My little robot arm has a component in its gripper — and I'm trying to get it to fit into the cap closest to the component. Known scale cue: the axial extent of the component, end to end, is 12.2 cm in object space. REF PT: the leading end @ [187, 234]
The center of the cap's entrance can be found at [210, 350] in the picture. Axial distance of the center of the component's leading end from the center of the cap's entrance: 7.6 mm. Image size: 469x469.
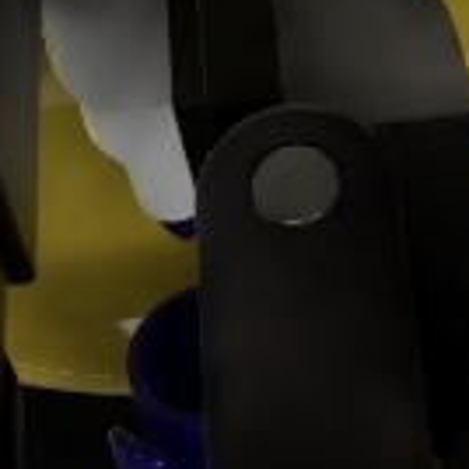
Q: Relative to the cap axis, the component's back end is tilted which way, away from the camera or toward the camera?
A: Toward
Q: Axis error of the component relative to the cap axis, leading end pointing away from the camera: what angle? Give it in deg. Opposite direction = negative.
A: +7.5
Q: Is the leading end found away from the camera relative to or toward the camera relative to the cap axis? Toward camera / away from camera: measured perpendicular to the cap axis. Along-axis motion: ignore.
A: Away
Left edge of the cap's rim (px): [139, 370]
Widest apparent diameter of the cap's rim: 147 px
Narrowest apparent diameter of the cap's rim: 118 px
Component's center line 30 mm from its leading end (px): [137, 25]
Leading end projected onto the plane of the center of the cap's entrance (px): [201, 289]
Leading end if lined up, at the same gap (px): [197, 294]
